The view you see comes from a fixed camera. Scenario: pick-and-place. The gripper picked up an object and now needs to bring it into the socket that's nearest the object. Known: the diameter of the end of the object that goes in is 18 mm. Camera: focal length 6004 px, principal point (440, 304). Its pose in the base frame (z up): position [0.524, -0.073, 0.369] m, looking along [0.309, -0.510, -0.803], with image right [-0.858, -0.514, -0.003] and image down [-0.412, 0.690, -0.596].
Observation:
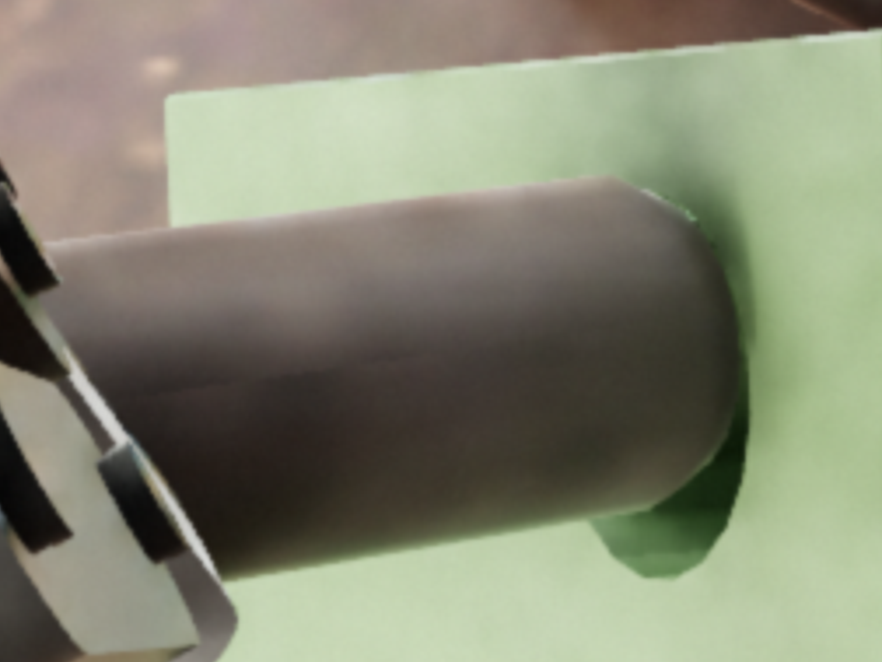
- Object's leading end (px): (662, 335)
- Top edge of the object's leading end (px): (643, 181)
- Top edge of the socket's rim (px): (637, 189)
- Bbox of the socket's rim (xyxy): [554, 191, 750, 580]
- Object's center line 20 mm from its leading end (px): (336, 383)
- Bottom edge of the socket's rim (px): (661, 581)
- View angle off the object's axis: 58 degrees
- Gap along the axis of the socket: 0.9 mm
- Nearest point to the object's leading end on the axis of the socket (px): (634, 386)
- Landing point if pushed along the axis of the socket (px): (676, 335)

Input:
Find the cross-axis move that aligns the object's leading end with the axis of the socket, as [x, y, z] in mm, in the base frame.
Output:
[0.9, 1.1, -3.9]

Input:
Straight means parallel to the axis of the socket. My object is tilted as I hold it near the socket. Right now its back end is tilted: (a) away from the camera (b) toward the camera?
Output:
b

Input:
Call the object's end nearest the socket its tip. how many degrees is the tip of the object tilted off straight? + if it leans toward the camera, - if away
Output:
-2°

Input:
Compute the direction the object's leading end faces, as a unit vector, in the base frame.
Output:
[-0.53, -0.78, -0.33]

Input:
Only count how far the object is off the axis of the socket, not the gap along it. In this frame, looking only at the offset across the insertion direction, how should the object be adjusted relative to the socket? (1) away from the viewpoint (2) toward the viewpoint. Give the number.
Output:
1

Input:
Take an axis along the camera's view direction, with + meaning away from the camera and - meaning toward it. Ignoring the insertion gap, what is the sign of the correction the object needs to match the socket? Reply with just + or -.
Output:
+

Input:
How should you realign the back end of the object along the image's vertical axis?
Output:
Tilt it up
